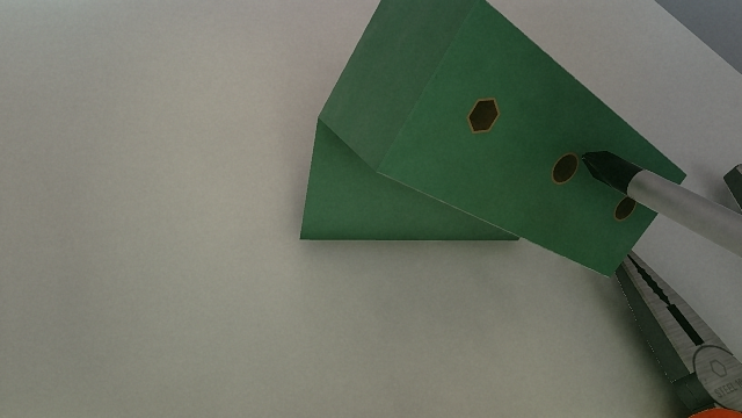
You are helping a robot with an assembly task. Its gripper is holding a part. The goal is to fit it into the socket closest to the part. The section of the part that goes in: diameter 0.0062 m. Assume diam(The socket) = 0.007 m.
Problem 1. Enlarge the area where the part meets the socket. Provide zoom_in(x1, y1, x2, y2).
zoom_in(530, 50, 700, 220)
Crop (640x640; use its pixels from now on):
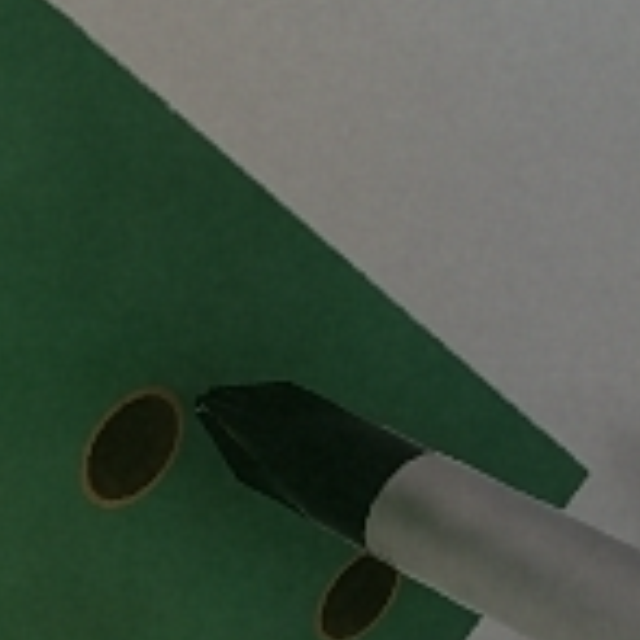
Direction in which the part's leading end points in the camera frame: [-0.40, -0.47, 0.79]

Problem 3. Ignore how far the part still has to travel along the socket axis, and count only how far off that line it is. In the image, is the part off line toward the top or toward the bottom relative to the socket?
Toward the top

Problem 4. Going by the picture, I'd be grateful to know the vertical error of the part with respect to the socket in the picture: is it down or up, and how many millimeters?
Up, 4.3 mm
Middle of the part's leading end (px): (206, 402)
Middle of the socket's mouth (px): (132, 448)
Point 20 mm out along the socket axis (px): (406, 597)
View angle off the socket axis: 51.9 degrees
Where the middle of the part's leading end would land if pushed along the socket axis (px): (169, 383)
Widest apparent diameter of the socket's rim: 118 px
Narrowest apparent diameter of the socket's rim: 72 px
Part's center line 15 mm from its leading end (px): (417, 510)
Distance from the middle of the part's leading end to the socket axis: 4.3 mm
